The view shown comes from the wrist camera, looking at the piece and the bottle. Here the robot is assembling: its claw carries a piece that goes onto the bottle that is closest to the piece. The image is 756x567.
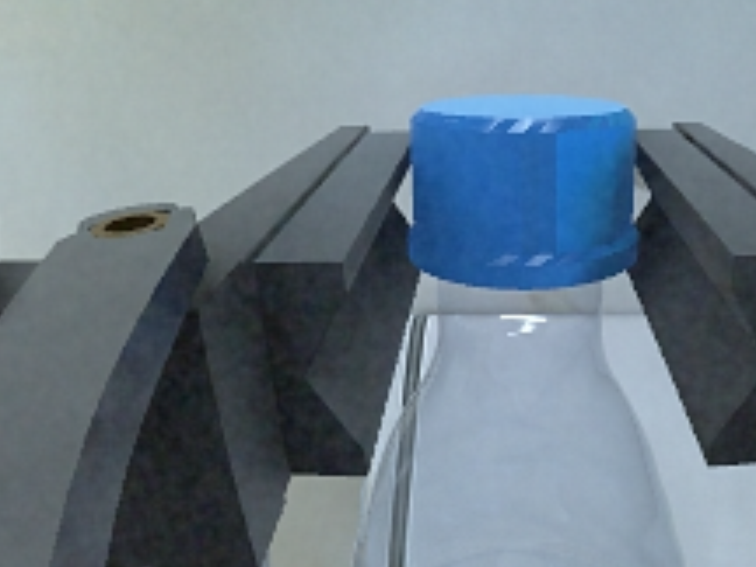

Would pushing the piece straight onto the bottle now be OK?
Not yet. Swing the piece's tail end 9 deg toward the camera, pivoting on its lower end. Move the piece 4.9 mm away from the camera. Then guide it straight on.
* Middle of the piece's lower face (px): [523, 250]
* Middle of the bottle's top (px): [519, 286]
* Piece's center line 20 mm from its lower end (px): [523, 110]
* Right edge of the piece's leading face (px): [636, 250]
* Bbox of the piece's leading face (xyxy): [408, 220, 637, 290]
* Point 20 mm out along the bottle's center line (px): [519, 164]
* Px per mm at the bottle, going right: 6.5
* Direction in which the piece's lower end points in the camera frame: [0.00, 0.95, 0.30]
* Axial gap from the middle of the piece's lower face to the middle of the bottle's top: 8.6 mm
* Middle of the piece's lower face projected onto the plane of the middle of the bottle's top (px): [523, 302]
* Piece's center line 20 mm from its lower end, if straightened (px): [523, 115]
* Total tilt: 9 deg
